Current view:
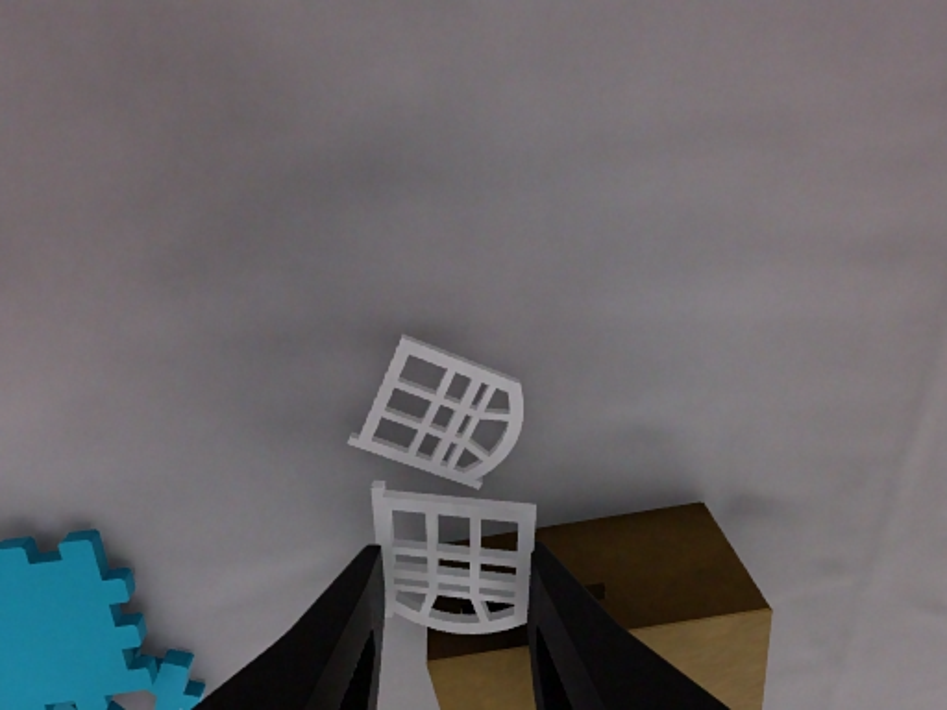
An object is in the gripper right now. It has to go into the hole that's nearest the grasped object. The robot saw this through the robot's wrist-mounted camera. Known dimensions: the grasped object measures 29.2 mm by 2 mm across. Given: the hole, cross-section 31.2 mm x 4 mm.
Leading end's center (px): [455, 628]
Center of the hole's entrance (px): [532, 601]
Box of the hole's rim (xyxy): [460, 582, 608, 621]
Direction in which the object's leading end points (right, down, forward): [0.00, 0.91, 0.42]
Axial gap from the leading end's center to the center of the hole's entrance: 3 mm
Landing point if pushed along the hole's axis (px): [457, 638]

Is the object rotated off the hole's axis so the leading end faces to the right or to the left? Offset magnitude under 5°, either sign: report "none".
Left

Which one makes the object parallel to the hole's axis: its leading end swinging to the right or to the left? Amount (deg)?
Right, 10°

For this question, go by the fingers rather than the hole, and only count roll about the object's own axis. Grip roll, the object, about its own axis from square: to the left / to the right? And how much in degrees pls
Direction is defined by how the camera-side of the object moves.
Left, 10°

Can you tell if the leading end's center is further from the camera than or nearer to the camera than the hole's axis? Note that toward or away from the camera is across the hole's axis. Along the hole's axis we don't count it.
Nearer

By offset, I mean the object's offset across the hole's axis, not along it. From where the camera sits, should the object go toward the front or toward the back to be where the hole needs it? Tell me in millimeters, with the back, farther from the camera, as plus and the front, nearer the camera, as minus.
+4 mm

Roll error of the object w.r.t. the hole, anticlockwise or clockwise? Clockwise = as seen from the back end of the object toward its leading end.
Clockwise

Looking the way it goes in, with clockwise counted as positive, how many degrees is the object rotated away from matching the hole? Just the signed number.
+11
